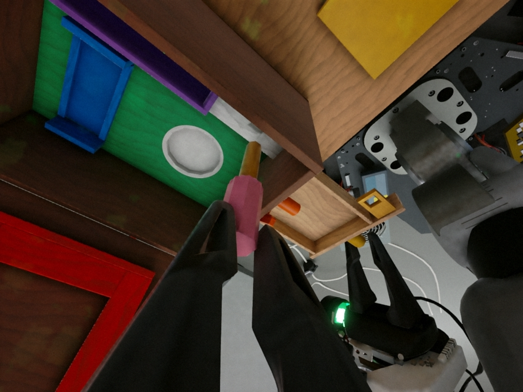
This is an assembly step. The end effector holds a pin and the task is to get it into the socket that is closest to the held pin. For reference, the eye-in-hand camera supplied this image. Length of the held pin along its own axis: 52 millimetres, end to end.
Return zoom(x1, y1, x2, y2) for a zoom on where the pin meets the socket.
zoom(190, 70, 310, 190)
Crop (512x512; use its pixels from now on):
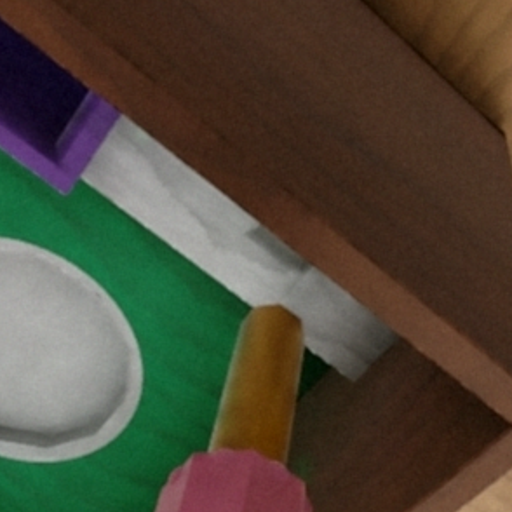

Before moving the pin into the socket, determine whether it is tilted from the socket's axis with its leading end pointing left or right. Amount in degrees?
Right, 1°

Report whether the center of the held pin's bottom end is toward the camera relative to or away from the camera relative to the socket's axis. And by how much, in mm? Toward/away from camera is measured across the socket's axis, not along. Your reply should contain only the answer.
Toward, 3.5 mm

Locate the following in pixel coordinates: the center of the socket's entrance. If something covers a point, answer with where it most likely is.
(295, 229)

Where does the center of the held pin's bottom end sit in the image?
(276, 317)

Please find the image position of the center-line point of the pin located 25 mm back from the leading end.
(244, 471)

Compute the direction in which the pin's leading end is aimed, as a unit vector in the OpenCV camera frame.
[0.08, -0.67, 0.74]

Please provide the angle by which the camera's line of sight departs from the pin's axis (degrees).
30°

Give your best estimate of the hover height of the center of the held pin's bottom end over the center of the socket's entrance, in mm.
27.6 mm

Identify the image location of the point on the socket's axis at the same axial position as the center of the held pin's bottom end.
(275, 348)

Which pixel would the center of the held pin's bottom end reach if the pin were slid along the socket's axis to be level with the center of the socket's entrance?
(296, 201)

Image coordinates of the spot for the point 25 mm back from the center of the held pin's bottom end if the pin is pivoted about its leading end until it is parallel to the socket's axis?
(248, 473)
